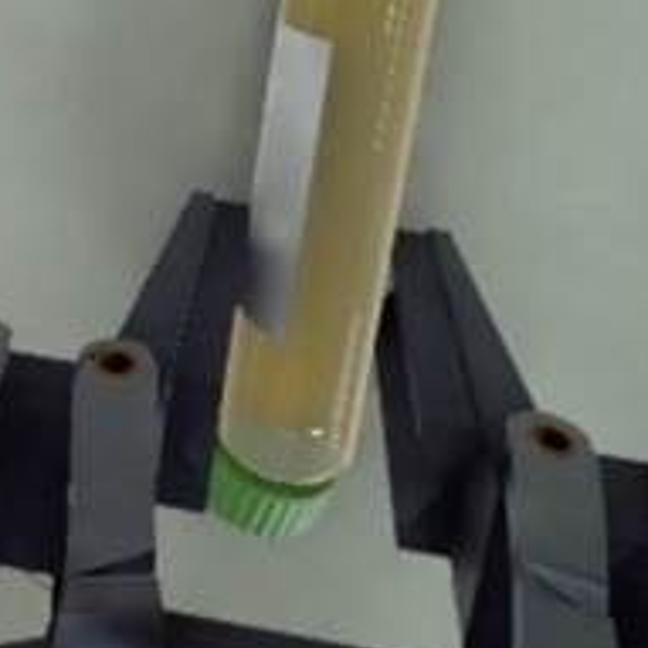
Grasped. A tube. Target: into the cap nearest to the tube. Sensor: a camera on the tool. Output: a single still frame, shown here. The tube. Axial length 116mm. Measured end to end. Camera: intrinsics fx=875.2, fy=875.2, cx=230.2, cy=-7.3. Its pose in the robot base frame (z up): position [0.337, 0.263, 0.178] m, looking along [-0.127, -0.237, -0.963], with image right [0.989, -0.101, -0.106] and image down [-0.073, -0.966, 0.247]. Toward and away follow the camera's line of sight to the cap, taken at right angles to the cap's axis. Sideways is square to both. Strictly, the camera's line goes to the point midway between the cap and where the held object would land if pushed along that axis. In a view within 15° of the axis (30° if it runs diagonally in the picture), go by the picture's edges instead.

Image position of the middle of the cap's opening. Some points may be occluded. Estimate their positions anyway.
(267, 431)

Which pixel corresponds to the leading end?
(285, 434)

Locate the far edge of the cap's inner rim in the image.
(285, 395)

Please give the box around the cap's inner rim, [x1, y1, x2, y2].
[206, 382, 326, 486]

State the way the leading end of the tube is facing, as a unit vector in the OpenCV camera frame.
[-0.13, 0.97, 0.21]

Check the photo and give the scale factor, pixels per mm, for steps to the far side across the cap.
3.0

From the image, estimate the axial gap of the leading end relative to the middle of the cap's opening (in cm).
1.02

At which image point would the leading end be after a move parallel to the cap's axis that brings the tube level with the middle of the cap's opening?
(267, 473)

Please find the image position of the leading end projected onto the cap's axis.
(284, 394)

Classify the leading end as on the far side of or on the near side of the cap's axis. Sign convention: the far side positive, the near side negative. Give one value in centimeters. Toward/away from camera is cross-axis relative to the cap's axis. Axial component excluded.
-1.11

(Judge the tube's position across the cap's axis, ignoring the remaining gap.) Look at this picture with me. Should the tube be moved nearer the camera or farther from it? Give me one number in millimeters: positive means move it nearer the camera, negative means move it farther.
-11.1 mm

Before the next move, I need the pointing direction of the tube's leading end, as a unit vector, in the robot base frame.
[-0.23, -0.97, 0.05]

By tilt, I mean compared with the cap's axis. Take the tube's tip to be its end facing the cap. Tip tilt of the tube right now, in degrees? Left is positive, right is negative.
-14°

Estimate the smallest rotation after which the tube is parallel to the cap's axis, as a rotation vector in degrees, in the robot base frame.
[1, -1, -14]

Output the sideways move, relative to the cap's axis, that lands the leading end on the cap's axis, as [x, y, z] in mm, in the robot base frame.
[-0.7, 0.1, -11.6]
